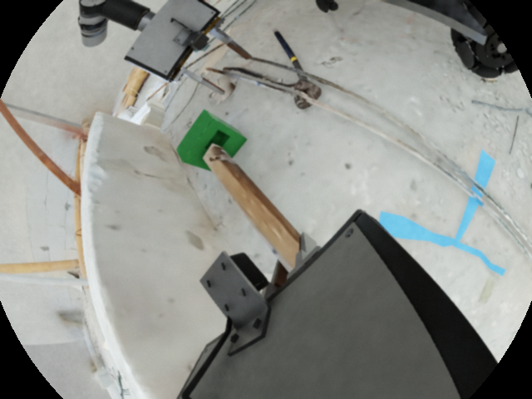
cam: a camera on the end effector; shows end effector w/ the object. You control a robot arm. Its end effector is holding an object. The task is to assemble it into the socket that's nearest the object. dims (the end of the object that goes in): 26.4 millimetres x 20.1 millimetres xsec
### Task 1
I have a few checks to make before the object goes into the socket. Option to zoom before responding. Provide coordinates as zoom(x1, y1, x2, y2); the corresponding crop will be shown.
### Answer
zoom(160, 100, 260, 200)
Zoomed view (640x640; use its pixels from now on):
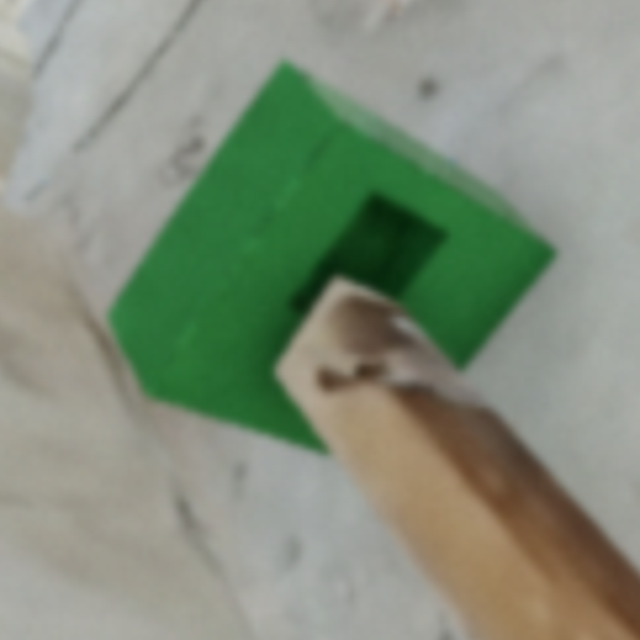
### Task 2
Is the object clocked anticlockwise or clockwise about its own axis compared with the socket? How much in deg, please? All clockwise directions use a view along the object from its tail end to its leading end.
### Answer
Anticlockwise, 1 deg
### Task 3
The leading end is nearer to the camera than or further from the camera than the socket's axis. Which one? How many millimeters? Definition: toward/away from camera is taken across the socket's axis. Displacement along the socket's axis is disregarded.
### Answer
Further, 7.3 mm
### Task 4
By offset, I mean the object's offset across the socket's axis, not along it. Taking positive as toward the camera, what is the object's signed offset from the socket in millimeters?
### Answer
-7.3 mm
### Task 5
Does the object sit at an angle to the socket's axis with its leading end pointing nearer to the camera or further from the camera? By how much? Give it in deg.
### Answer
Further, 3 deg
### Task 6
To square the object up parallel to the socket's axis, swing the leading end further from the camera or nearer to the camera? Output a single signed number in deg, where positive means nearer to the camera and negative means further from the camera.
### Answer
3
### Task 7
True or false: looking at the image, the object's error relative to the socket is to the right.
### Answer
False
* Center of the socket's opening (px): (369, 268)
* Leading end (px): (336, 336)
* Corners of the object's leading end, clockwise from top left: (336, 275), (399, 304), (336, 393), (272, 368)
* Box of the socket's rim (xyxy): [286, 190, 450, 341]
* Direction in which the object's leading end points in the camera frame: [-0.56, -0.67, 0.49]
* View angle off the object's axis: 41 deg
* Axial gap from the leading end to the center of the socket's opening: 3.2 mm
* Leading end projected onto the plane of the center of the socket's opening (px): (330, 328)
